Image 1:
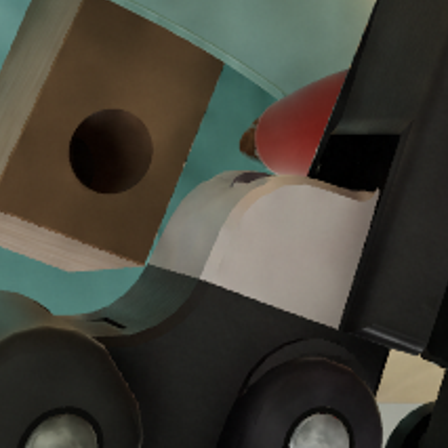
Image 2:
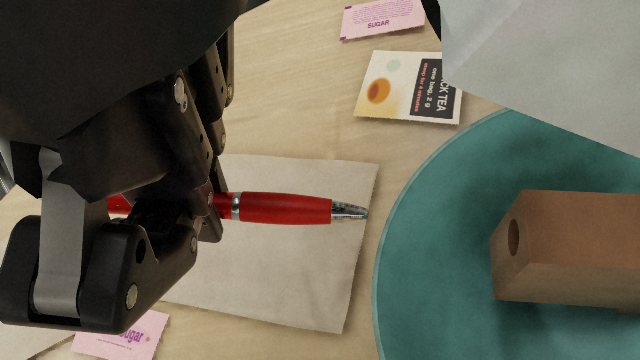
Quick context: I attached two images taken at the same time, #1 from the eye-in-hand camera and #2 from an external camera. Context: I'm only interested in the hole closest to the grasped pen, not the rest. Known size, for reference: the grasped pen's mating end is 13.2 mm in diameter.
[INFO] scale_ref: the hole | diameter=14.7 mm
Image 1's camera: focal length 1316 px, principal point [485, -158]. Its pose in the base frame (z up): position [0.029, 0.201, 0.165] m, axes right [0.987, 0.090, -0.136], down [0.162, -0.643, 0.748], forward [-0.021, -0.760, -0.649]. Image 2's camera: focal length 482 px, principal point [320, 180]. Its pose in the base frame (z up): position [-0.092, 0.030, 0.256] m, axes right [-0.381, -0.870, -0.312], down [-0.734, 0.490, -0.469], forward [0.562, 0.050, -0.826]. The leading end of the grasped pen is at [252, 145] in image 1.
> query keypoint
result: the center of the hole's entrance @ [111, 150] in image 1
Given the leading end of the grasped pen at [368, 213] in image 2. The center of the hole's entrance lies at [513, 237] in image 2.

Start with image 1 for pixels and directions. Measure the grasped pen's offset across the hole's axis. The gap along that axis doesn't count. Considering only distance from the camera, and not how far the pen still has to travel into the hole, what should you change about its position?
Move it closer to the camera
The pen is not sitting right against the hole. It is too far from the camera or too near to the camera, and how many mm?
Too far from the camera, by 3.0 mm.
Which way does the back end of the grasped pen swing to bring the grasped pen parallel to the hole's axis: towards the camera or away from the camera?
Away
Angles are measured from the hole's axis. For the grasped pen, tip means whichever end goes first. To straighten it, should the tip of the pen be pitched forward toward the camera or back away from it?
The tip should be pitched forward toward the camera.
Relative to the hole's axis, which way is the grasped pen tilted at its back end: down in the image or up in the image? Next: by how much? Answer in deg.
Down, 1 degree
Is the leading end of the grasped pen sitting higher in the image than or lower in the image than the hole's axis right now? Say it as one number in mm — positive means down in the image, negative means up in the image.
5.5
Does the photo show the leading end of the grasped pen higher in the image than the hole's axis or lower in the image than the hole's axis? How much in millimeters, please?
Lower, 5.5 mm
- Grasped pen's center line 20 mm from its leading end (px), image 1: [306, 134]
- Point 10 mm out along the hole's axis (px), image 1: [127, 145]
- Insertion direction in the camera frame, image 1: [-0.51, 0.28, 0.81]
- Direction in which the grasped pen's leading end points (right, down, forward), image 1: [-0.49, 0.26, 0.83]
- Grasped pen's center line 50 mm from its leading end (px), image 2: [247, 206]
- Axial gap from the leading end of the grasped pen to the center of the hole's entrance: 57.0 mm
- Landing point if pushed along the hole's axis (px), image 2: [513, 221]
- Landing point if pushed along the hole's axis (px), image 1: [135, 176]
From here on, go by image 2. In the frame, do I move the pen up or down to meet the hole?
down
